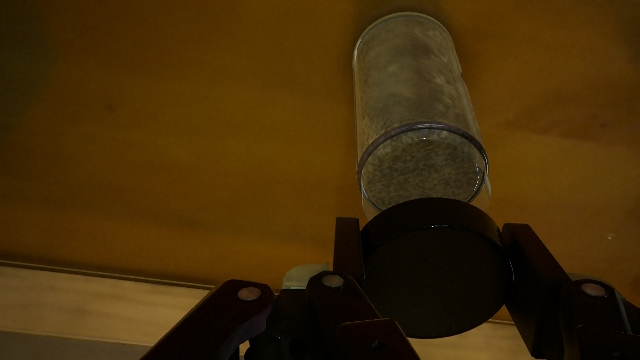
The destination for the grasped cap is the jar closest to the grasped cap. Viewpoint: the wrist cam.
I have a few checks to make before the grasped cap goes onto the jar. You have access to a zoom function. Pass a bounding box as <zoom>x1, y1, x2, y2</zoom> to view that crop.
<zoom>280, 70, 570, 360</zoom>
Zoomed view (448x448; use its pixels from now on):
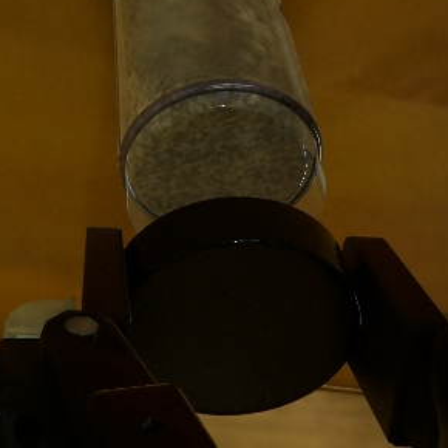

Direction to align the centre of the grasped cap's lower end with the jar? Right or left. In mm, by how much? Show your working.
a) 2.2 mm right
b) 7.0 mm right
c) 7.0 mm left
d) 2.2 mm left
Leading end at [226, 288], jar at [225, 201]
Gap along the axis ≈ 19.6 mm
Pushed straight on, it lands at [216, 215]
Its miss has a component of 11.1 px left
Scale that way ≈ 4.94 px/mm
Offset = 11.1 / 4.94 = 2.2 mm
Answer: a

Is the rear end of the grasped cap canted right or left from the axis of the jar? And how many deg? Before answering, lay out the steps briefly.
Leading end at [226, 288]
10 mm back along its center line: [234, 326]
If it were straight, that would be at [232, 331]
The difference has a component of 2.2 px right
At about 5.58 px/mm, that's 2.2 / 5.58 = 0.4 mm
Its rear end leans asin(0.4 / 10) = 2° that way, so its leading end points left
Answer: 2° right

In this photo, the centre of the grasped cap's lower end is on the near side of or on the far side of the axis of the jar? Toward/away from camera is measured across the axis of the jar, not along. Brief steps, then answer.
Leading end at [226, 288], jar at [225, 201]
Gap along the axis ≈ 19.6 mm
Pushed straight on, it lands at [216, 215]
Its miss has a component of 12.1 px to the far side
Scale that way ≈ 3.4 px/mm
Offset = 12.1 / 3.4 = 3.6 mm
Answer: Far side

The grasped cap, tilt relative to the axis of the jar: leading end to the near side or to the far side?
Far side

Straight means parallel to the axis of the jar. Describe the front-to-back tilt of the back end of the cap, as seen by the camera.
Leaning toward the camera
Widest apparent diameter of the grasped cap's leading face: 237 px
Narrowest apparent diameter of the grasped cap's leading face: 172 px
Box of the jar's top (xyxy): [127, 126, 326, 265]
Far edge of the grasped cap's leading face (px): [239, 367]
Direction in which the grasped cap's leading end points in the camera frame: [0.02, -0.58, 0.82]
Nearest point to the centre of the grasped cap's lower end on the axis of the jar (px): [236, 275]
